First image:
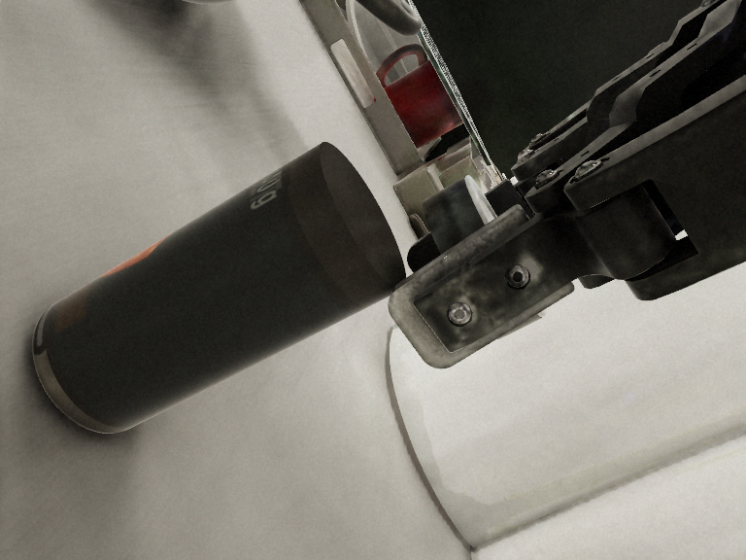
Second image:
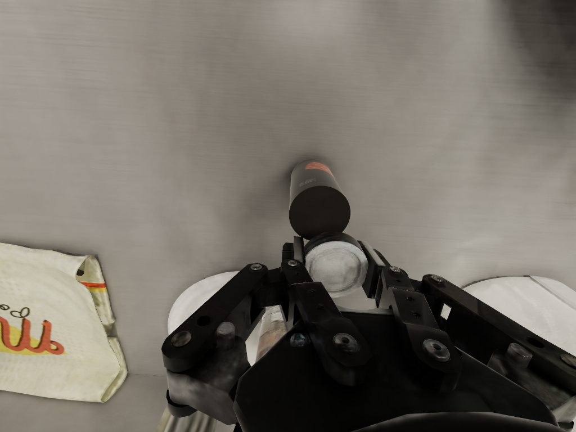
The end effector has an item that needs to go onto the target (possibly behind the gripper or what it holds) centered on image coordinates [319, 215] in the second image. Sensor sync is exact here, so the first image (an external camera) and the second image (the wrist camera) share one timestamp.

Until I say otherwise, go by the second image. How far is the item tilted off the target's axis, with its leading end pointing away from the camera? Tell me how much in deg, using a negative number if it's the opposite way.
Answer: 1.3
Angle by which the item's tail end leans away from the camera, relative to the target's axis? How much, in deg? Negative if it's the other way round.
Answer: -1.3
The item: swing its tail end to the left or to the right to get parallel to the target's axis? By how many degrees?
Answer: left, 0.7°
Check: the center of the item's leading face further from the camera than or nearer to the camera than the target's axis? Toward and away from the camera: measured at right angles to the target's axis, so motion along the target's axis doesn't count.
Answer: further
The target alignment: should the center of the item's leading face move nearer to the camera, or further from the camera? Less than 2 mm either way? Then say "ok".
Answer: nearer
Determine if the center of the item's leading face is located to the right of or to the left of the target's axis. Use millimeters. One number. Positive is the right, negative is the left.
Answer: 1.1
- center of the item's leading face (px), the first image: (462, 268)
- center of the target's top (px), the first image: (365, 215)
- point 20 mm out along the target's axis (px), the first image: (438, 175)
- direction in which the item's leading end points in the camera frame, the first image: [-0.84, 0.47, 0.27]
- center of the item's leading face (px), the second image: (331, 259)
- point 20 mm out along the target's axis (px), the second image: (322, 229)
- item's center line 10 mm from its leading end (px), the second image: (333, 268)
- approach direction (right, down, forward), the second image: [0.03, -0.41, 0.91]
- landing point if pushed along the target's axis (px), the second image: (328, 248)
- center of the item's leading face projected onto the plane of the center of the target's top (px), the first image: (418, 291)
